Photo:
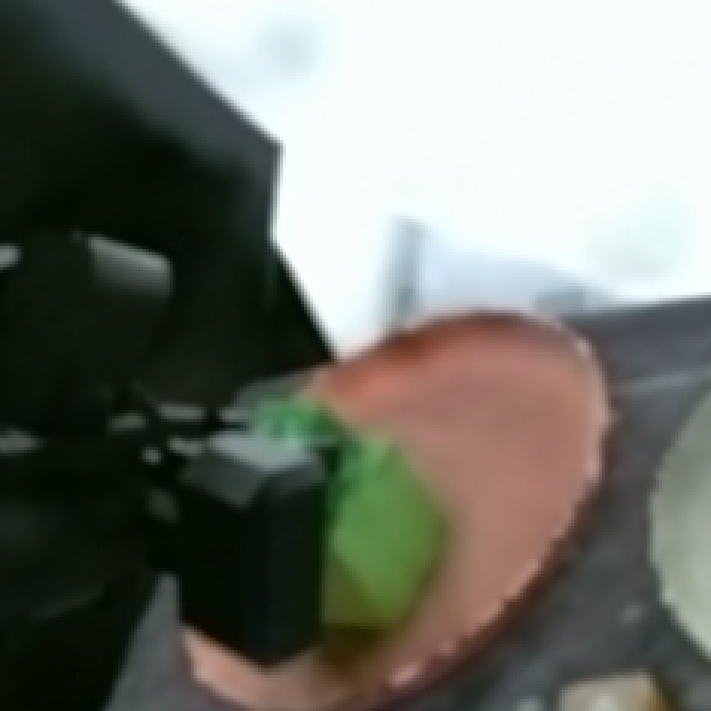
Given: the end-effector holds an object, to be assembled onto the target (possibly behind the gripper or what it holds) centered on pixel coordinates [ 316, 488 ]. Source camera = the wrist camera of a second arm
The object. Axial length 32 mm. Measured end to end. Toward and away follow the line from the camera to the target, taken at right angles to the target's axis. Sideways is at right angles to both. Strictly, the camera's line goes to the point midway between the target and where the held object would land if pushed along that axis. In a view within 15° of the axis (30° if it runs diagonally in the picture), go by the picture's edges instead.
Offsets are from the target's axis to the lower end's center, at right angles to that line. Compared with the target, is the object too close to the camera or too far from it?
Too close

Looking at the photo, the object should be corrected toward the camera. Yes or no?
No

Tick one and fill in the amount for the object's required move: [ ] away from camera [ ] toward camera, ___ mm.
Away from camera, 6.1 mm

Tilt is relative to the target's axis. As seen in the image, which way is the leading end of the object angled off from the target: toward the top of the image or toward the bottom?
top

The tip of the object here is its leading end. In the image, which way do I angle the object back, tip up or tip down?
Tip down

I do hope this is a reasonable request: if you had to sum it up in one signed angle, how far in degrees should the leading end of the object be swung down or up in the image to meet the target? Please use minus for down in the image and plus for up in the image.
-6°

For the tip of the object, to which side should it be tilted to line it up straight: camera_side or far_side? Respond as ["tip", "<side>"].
["tip", "camera_side"]
